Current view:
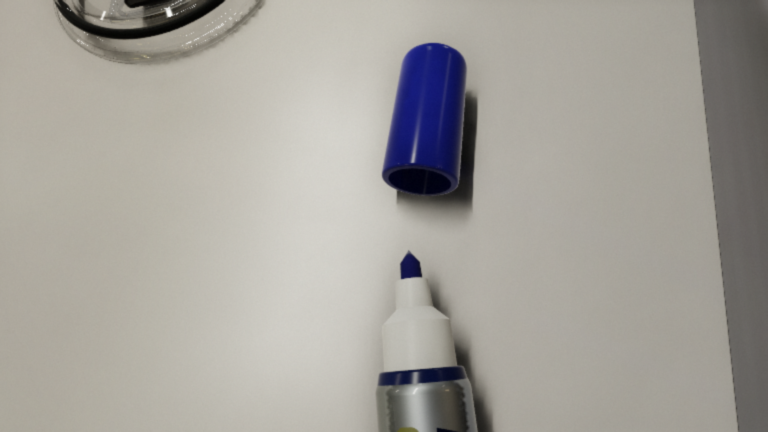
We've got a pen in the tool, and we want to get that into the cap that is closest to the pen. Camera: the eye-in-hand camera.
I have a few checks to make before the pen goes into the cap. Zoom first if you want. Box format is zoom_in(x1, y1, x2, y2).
zoom_in(240, 80, 550, 390)
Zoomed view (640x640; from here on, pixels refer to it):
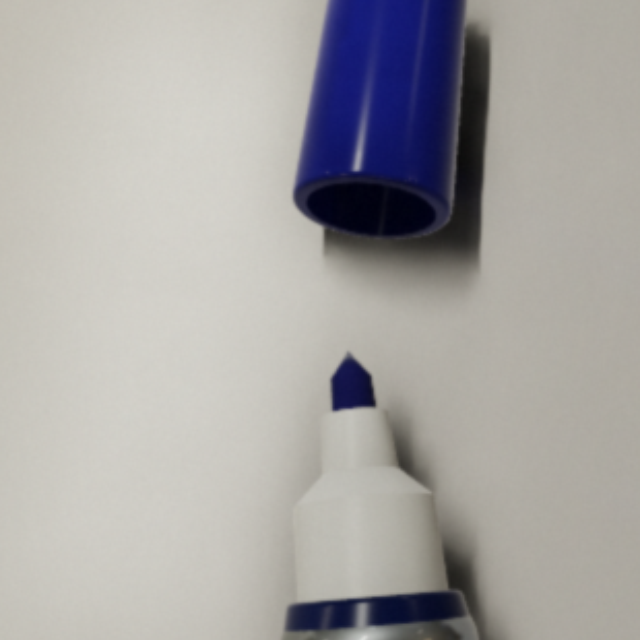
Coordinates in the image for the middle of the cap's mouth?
[370, 210]
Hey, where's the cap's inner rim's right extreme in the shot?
[435, 218]
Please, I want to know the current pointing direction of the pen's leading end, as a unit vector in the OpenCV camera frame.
[-0.08, -0.94, 0.35]
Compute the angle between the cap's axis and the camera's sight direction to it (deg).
67 degrees
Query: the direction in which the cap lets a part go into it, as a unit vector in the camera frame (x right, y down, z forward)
[0.14, -0.94, 0.30]
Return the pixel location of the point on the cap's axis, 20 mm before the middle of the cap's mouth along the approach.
[349, 375]
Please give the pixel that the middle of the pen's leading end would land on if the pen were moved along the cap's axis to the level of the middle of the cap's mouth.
[367, 197]
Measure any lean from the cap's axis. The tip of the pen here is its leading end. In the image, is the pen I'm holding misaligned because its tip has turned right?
No
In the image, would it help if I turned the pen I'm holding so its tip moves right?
Yes
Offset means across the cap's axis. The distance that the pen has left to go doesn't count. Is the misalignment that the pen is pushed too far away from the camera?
No
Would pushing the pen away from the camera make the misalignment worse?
No
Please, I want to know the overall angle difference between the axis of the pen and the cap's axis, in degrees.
13 degrees
